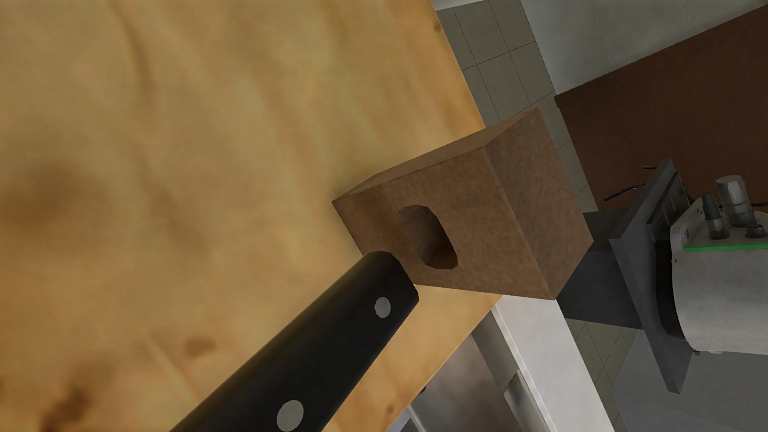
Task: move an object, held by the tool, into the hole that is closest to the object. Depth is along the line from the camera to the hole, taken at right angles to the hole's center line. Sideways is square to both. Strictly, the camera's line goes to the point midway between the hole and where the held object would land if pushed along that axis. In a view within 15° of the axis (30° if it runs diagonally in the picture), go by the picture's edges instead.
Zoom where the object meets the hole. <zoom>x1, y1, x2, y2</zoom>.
<zoom>240, 80, 560, 400</zoom>
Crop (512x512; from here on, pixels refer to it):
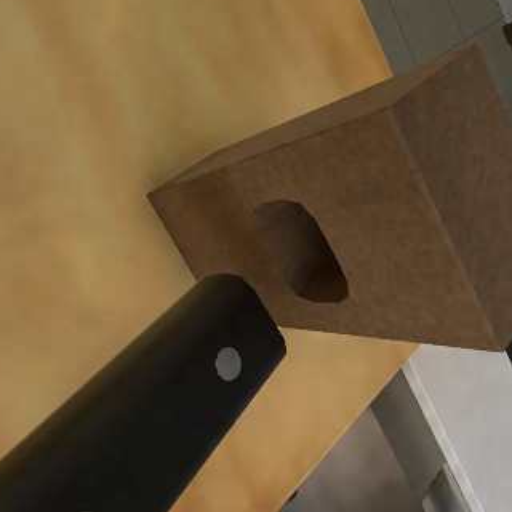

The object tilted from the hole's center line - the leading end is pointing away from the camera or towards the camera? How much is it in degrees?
Away, 12°

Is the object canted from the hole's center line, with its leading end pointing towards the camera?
No

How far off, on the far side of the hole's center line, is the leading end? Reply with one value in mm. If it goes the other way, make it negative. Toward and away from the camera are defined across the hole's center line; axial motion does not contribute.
+16.7

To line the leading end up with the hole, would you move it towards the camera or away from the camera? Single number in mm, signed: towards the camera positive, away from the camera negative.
+16.7

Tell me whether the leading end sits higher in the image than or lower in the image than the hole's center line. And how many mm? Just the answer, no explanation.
Lower, 2.3 mm

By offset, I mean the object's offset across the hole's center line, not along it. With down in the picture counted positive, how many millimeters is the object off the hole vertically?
2.3 mm

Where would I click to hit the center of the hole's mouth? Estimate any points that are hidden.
[298, 253]

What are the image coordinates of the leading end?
[240, 317]

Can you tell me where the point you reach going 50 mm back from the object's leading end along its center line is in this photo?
[90, 484]

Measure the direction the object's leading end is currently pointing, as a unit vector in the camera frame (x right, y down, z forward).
[0.55, -0.47, 0.69]

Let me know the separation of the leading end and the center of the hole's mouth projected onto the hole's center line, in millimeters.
14.3 mm

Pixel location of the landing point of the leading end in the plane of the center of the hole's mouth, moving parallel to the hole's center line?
[278, 284]
